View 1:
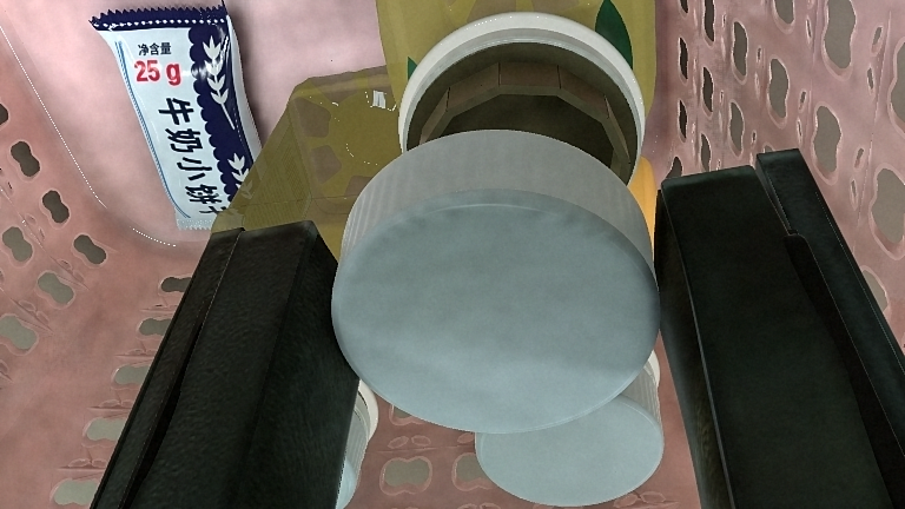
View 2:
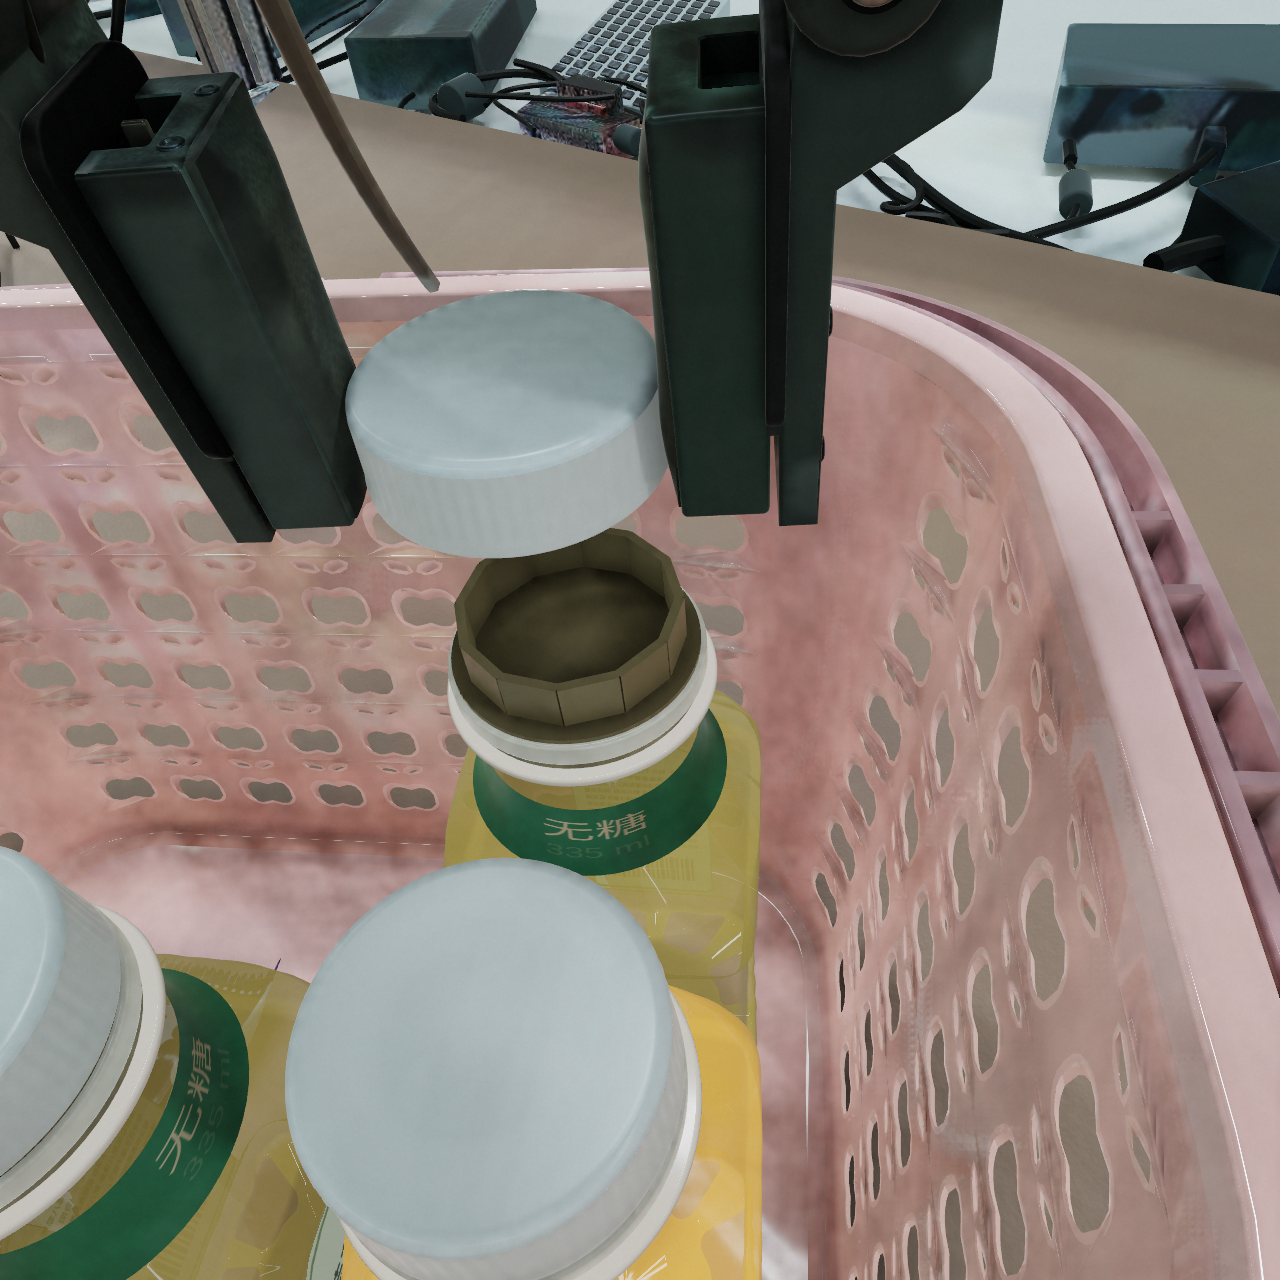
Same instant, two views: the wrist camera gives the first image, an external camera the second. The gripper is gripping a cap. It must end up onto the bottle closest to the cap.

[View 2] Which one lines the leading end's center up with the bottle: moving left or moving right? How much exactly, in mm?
right, 2.4 mm
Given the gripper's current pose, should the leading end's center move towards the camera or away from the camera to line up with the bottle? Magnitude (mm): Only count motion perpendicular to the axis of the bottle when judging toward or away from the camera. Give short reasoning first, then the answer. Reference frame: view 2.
View 2: leading end at (520, 454), bottle at (568, 599)
View 1: leading end at (494, 263), bottle at (521, 183)
Let g be the gap along the axis, d the offset away from view 2's camera, and s the offset to the right in view 2
s ≈ -2.4 mm
In view 2 it looks 19.3 mm out along the axis: 0.72 g + 0.7 d + 0.01 s = 19.3
In view 1 it looks 10.1 mm out along the axis: 0.53 g - 0.78 d - 0.34 s = 10.1
Solving: g = 23.1 mm, d = 3.8 mm
Final answer: towards, 3.8 mm
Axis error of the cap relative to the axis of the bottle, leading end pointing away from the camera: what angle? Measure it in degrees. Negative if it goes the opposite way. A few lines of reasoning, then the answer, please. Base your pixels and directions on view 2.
If it were straight, the cap would be seen about 55° from end-on
It's seen about 54° from end-on
Its back end leans 55 - 54 = 1° towards the camera, so its leading end points away from the camera
Final answer: 1
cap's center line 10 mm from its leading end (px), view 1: (493, 317)
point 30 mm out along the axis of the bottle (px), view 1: (524, 312)
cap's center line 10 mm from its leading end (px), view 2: (505, 387)
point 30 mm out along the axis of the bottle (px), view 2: (533, 423)
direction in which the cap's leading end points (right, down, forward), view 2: [0.08, 0.66, 0.75]
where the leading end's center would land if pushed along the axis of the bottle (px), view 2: (548, 584)
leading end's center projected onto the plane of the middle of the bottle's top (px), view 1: (497, 169)
